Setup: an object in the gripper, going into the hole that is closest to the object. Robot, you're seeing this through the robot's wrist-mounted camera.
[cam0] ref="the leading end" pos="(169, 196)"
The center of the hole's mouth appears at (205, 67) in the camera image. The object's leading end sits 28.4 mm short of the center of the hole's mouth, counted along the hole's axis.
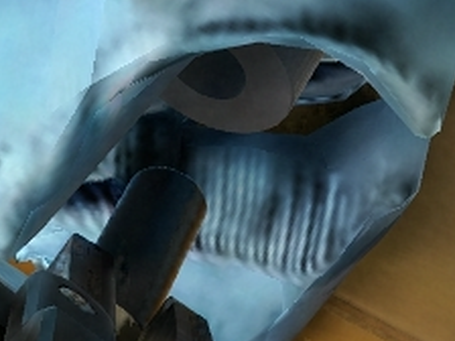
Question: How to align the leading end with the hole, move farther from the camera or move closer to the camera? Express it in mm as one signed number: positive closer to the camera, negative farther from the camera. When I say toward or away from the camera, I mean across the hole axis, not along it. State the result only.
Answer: -3

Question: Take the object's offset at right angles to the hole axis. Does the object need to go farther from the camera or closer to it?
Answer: Farther from the camera, by 3 mm.

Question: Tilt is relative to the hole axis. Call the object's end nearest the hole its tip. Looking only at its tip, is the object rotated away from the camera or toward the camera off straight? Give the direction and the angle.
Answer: Away from the camera, 15.0°

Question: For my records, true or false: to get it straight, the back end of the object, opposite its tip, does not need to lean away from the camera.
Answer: False

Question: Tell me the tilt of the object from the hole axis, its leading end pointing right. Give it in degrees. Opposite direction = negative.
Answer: -2.9

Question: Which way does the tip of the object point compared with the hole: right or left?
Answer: Left
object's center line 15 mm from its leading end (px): (138, 255)
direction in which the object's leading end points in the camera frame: [0.37, -0.64, 0.67]
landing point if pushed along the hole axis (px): (242, 79)
